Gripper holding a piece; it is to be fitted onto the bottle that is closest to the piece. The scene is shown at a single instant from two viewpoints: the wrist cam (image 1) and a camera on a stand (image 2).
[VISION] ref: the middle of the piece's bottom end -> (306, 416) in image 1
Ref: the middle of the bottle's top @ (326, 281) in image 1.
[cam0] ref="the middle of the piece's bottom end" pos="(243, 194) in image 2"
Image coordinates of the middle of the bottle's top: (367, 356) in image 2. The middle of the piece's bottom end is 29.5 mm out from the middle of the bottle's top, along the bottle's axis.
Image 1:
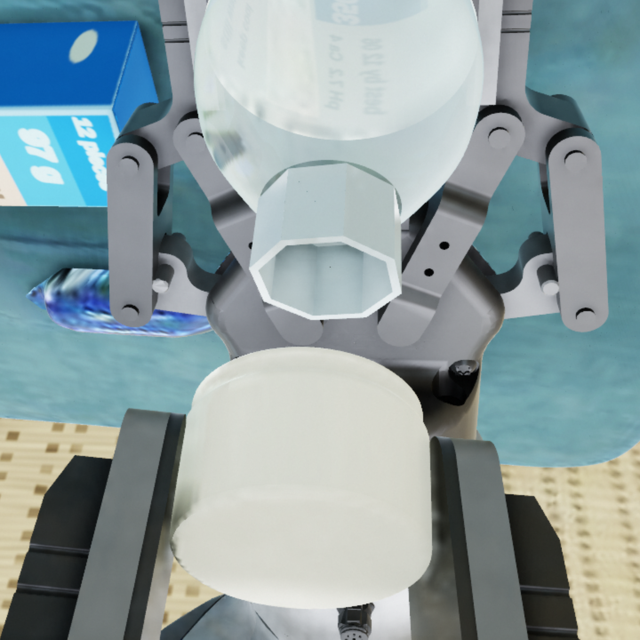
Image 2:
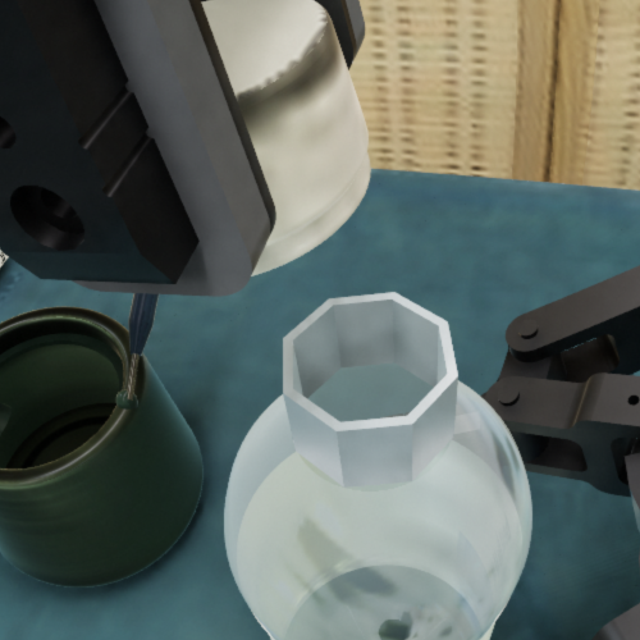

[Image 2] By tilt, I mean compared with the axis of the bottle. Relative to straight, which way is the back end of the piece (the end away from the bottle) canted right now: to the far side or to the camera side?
Far side
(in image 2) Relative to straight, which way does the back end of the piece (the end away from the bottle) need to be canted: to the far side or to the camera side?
Camera side
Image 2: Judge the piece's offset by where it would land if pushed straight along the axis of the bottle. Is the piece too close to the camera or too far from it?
Too far
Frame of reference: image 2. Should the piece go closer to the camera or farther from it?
Closer
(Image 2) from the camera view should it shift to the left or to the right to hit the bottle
to the right
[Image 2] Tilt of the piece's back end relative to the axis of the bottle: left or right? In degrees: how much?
7.8° left
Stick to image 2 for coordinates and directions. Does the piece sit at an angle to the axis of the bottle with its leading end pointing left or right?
right
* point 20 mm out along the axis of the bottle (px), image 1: (320, 392)
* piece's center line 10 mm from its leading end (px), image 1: (303, 487)
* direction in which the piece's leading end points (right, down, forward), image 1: [0.05, -0.68, 0.73]
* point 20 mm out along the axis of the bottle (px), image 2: (358, 251)
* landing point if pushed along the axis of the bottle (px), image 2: (278, 358)
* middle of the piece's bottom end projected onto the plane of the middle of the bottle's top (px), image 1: (318, 235)
